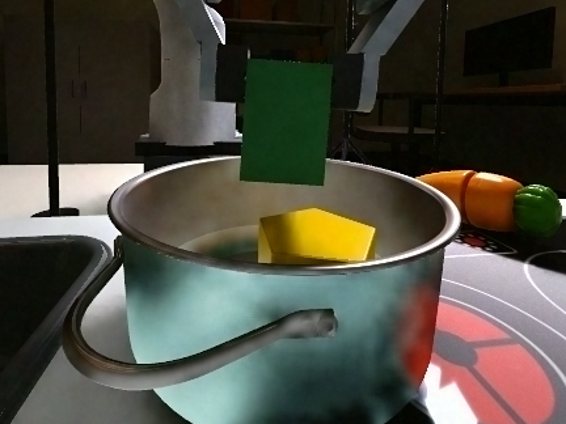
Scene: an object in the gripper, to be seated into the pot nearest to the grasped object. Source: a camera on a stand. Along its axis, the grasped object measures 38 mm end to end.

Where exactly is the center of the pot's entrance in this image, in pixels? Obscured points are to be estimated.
(278, 182)

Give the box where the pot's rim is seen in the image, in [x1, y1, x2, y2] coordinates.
[119, 156, 448, 261]

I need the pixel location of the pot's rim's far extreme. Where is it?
(279, 156)

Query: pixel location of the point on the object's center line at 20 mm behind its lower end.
(281, 117)

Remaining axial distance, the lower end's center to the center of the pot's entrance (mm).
7 mm

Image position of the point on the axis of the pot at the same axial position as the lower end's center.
(279, 166)

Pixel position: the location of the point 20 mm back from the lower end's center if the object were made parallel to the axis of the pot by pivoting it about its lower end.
(278, 117)

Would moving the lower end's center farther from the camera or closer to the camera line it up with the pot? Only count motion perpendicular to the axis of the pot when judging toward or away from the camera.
farther

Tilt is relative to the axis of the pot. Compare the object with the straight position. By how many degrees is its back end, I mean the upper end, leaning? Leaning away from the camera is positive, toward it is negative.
+2°

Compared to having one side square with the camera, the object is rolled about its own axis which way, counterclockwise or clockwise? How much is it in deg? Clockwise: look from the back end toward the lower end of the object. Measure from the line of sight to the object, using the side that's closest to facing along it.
5° counterclockwise

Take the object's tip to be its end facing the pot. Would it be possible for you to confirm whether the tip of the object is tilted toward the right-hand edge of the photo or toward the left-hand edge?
It is tilted toward the left-hand edge.
